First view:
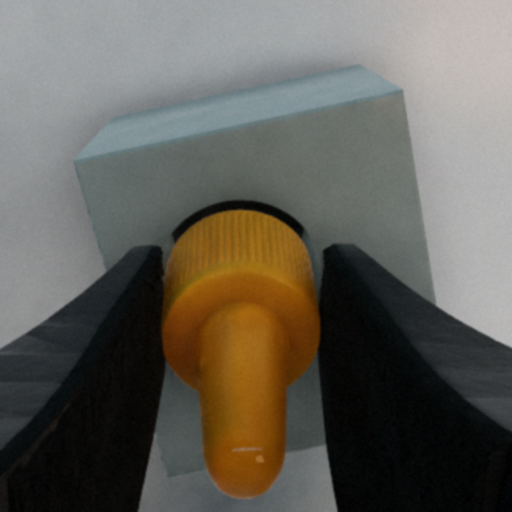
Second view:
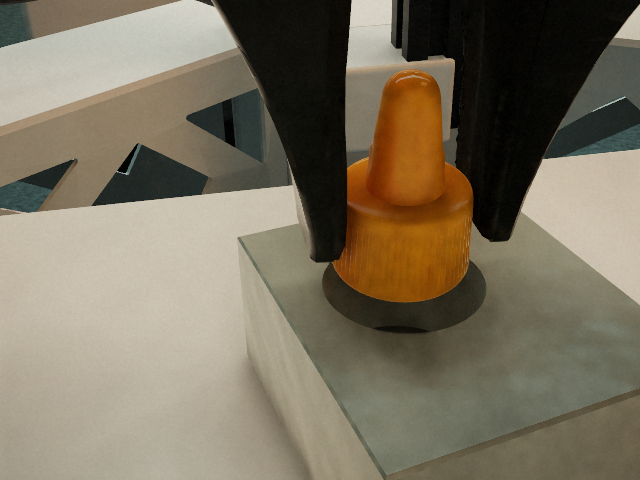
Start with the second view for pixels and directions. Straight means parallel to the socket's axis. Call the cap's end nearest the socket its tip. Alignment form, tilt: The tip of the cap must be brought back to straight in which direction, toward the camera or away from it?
The tip must be brought back 5° toward the camera.

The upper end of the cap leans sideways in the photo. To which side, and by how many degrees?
Right, 2°

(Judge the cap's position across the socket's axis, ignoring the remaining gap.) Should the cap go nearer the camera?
Yes

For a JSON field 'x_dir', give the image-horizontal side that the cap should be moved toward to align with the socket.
right

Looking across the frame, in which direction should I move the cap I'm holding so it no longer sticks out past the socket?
To the right.

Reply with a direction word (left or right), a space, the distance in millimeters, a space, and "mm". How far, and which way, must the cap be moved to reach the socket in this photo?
right 1.2 mm
